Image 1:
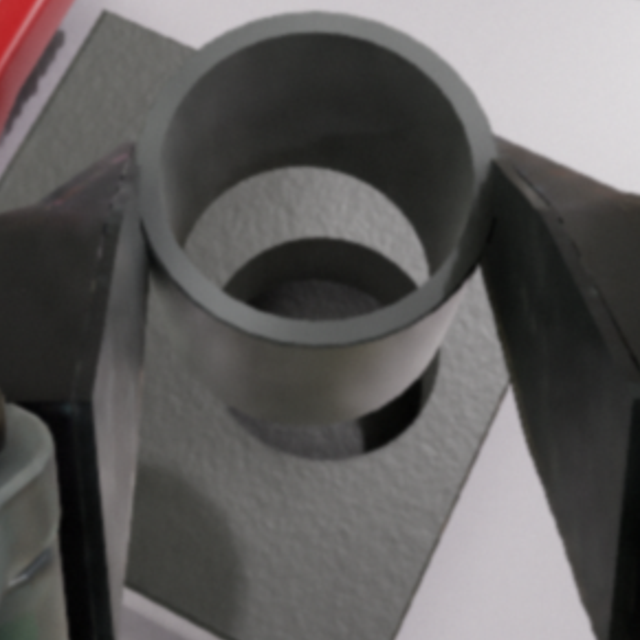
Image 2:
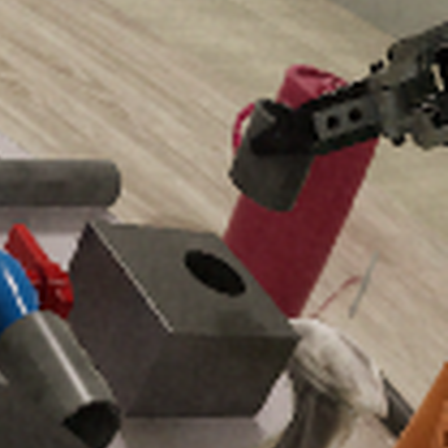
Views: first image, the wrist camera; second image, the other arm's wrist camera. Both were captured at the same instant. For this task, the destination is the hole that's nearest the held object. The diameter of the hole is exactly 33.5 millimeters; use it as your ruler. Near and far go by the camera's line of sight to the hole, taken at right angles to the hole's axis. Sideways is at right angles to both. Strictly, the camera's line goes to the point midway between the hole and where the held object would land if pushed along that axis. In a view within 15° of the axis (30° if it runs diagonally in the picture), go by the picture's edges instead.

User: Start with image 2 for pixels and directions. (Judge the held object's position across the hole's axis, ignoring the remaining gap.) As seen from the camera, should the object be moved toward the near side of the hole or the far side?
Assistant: far

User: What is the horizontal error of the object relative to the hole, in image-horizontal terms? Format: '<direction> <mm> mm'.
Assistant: right 4.2 mm

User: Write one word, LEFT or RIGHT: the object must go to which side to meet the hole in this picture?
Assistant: LEFT

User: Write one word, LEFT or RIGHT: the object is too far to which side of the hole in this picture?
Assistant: RIGHT
